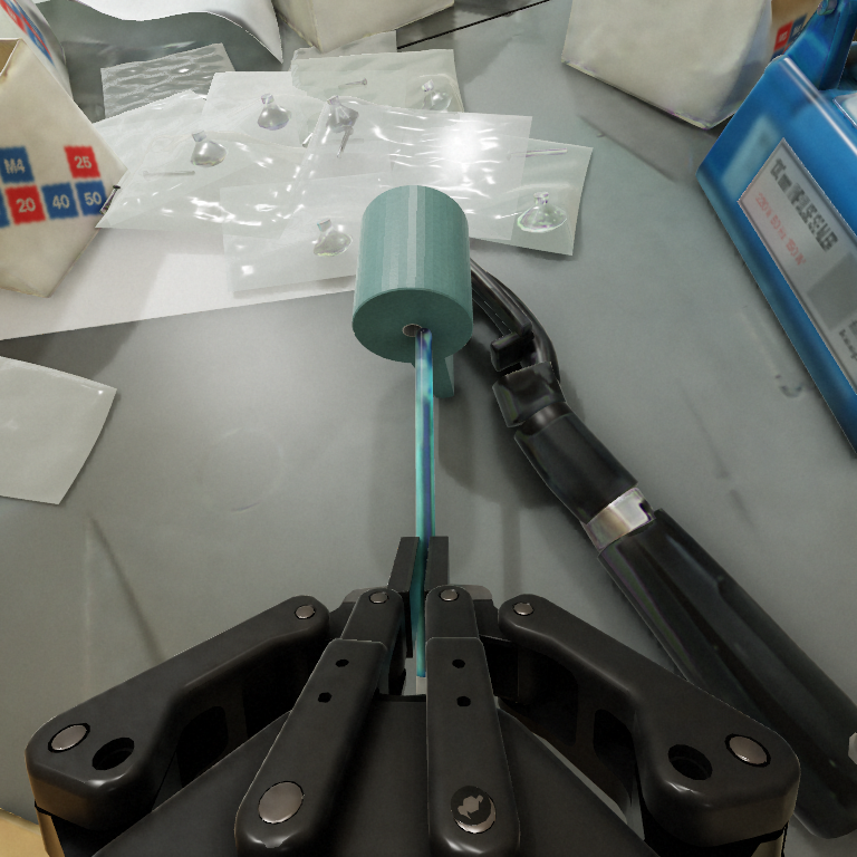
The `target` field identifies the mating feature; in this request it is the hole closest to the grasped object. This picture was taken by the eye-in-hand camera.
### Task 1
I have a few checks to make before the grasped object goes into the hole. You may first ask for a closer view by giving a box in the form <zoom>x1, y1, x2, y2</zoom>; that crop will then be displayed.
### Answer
<zoom>380, 290, 500, 410</zoom>
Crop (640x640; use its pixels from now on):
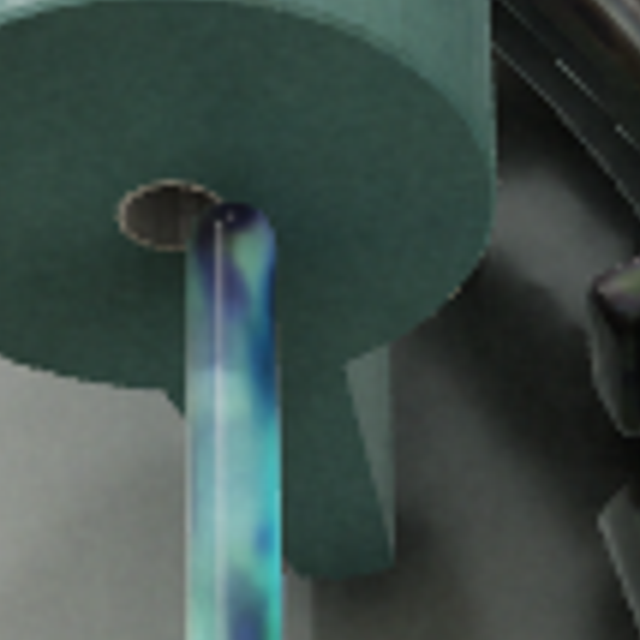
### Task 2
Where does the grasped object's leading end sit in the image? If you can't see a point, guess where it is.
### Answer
(230, 220)
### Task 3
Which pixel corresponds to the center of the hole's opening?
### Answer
(173, 217)
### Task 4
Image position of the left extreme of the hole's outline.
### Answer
(122, 216)
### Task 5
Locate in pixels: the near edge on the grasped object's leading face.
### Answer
(231, 196)
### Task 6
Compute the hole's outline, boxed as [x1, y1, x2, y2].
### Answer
[122, 185, 224, 247]
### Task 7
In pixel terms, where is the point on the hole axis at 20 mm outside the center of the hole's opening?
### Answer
(169, 429)
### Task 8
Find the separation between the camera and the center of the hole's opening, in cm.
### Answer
20.0 cm
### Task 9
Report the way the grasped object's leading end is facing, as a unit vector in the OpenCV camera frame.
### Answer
[-0.01, -0.94, 0.34]
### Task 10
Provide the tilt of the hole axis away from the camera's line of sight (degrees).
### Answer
53 degrees
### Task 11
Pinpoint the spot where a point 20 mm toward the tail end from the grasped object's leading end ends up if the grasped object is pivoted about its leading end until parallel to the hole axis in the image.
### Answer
(229, 432)
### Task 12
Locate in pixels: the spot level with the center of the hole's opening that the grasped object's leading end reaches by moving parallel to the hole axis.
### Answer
(230, 217)
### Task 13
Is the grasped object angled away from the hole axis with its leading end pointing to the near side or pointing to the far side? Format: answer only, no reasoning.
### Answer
near side
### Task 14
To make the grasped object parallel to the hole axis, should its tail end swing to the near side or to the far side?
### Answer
near side
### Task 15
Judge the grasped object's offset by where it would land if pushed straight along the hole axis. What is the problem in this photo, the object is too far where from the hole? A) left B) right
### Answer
B
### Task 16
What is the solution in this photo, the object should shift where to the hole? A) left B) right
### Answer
A
